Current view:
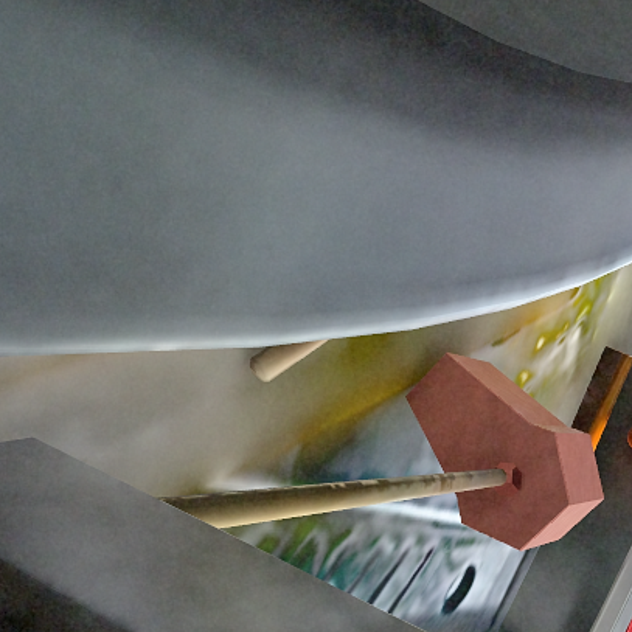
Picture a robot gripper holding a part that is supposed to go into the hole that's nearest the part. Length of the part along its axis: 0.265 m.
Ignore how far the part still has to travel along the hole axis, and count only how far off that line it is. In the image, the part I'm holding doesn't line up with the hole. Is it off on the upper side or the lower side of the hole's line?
upper
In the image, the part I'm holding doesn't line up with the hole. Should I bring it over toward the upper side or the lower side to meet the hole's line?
lower
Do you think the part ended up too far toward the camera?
No
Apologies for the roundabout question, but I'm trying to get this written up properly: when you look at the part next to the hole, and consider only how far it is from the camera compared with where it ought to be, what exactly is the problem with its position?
It's too far from the camera
